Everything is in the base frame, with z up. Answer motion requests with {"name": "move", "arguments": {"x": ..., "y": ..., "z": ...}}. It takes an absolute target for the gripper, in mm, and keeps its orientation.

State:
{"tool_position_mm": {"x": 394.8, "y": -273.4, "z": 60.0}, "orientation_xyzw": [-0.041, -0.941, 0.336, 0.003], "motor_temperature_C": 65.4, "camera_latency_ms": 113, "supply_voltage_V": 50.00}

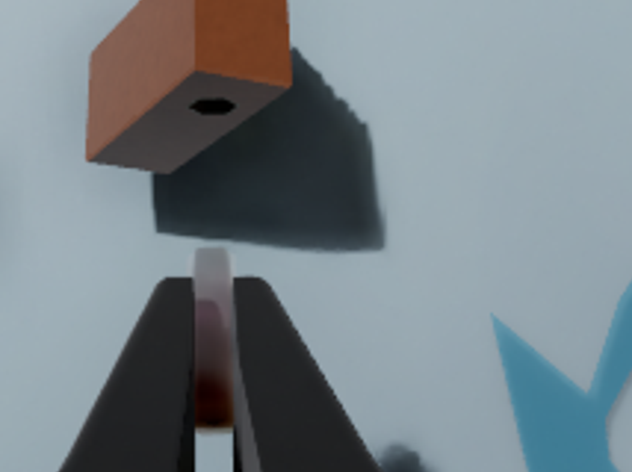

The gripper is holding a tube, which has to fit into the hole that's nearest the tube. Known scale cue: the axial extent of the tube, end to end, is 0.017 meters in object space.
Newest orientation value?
[-0.041, -0.941, 0.336, 0.003]
